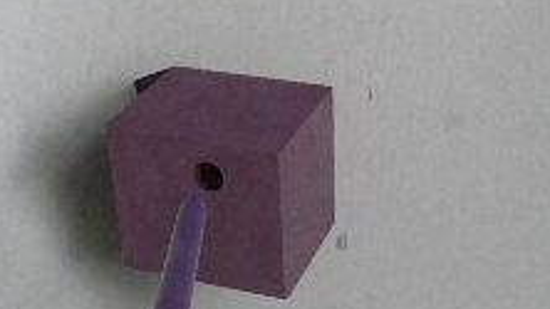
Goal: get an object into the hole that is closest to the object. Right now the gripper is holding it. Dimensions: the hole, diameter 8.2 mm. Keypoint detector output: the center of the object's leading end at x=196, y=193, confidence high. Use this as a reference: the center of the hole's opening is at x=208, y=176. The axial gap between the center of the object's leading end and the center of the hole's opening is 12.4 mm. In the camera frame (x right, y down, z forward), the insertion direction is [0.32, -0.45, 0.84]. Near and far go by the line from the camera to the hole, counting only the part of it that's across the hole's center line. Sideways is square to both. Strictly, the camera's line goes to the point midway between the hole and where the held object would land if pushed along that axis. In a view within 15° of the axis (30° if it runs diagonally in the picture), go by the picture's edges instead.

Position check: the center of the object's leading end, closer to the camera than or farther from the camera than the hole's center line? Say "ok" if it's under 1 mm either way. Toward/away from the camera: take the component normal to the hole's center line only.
closer
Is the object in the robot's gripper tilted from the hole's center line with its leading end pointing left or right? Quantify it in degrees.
9° left
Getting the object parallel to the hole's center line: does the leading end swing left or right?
right
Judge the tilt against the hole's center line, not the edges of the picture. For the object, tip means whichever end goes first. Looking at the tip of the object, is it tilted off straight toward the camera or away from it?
Away
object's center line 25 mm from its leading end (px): x=188, y=230
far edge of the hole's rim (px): x=199, y=186
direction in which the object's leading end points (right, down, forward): [-0.07, -0.25, 0.97]
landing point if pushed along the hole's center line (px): x=219, y=167
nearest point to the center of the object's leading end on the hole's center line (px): x=184, y=202
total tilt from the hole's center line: 26°
